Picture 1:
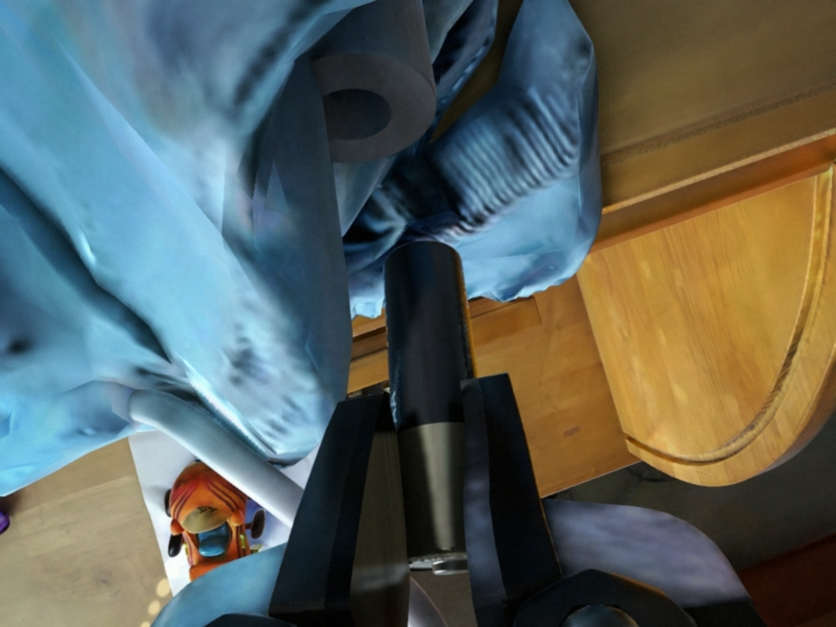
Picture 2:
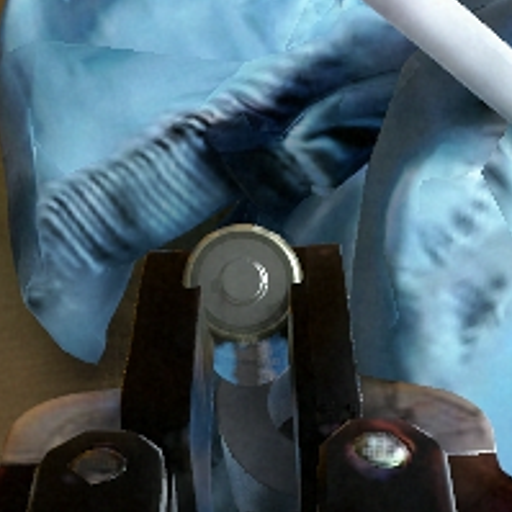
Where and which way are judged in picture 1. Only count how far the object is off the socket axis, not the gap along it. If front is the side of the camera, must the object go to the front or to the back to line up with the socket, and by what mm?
To the back, 2.3 mm.
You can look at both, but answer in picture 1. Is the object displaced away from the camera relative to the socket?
No
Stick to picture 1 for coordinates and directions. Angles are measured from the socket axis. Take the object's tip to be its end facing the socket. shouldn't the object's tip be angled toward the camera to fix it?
yes
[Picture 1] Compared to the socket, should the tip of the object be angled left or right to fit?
Left.
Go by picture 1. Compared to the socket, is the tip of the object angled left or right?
Right.
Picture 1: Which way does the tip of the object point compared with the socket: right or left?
Right
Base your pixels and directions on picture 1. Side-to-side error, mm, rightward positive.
9.8 mm
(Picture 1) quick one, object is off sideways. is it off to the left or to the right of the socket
to the right
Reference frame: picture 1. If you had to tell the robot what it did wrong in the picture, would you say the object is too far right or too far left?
I'd say it's too far right.
